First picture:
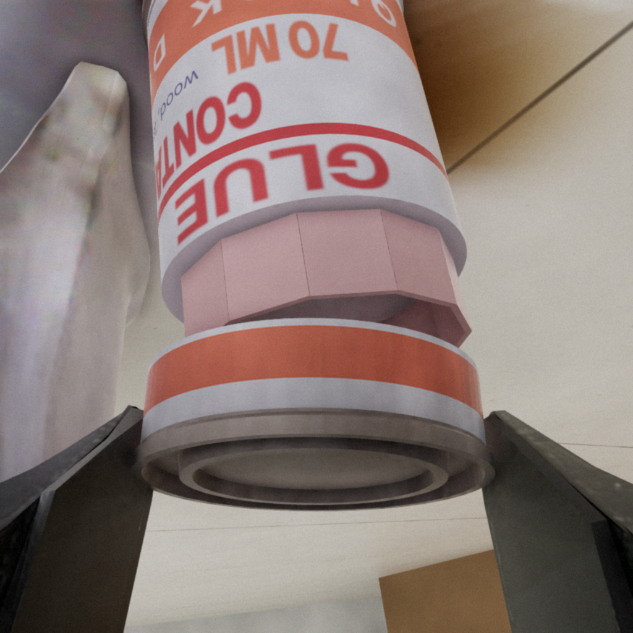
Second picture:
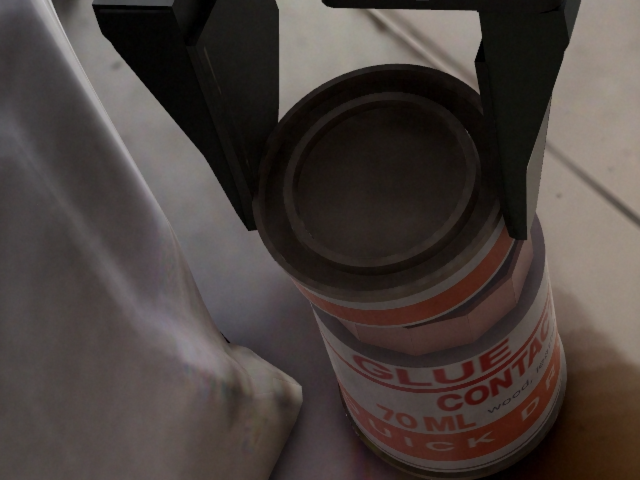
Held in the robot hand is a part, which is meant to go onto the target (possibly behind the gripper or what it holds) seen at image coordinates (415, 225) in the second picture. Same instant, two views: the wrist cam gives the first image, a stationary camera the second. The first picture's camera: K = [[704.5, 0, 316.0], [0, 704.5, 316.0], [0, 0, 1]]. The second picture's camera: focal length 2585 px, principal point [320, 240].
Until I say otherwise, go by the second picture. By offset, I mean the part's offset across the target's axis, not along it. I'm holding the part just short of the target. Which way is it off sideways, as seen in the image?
Left.
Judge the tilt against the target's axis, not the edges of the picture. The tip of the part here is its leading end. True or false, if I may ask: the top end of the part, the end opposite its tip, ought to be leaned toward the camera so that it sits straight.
True
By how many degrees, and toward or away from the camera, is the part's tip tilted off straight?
3 degrees, toward the camera.
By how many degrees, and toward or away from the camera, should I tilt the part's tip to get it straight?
3 degrees, away from the camera.
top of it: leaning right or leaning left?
left
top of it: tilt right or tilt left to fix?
right
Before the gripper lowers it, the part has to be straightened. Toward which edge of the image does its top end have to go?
Right
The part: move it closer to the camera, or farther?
Closer
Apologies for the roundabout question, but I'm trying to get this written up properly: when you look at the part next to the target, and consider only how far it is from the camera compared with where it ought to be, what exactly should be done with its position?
Move it closer to the camera
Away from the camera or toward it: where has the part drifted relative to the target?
Away from it
